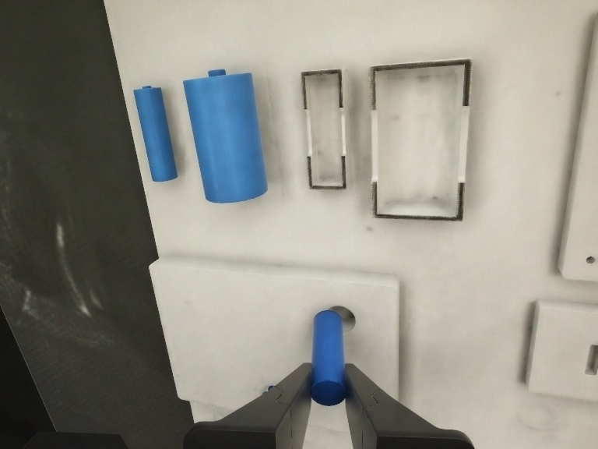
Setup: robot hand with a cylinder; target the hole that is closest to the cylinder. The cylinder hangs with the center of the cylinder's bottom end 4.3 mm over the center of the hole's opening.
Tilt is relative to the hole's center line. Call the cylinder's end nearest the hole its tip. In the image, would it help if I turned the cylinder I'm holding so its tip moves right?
Yes

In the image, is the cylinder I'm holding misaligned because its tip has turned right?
No
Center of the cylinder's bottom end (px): x=327, y=321
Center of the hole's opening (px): x=340, y=319
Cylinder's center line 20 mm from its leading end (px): x=327, y=347
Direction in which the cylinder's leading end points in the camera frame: [0.06, -0.42, 0.90]
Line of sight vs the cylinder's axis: 37.9 deg
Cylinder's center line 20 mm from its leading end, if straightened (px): x=317, y=344
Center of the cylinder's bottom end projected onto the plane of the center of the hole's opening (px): x=329, y=317
